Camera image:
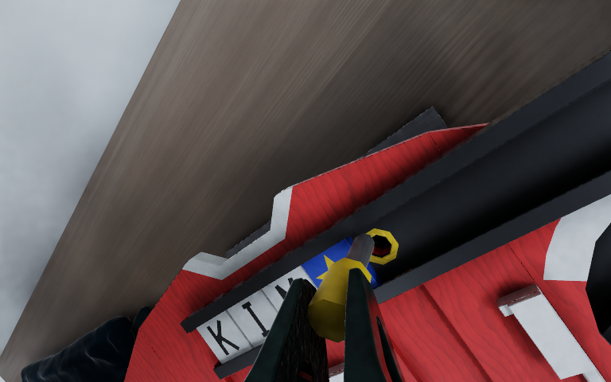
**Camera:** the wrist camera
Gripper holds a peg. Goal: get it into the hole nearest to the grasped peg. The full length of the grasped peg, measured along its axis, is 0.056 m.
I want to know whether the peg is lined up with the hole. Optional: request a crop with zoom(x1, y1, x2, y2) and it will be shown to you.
zoom(330, 200, 430, 300)
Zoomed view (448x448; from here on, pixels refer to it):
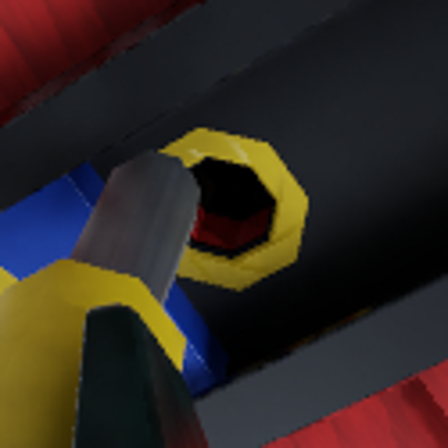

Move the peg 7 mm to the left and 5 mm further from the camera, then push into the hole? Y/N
No. That move goes the wrong way. Tilt the peg's back end 6.3° nearer to the camera, pivoting on its leading end. Move the peg 7 mm to the right and 5 mm further from the camera. Then guide it straight in.
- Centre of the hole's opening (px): [219, 209]
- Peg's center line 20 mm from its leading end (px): [116, 283]
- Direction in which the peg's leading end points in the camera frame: [0.36, -0.34, 0.87]
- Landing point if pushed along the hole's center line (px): [178, 144]
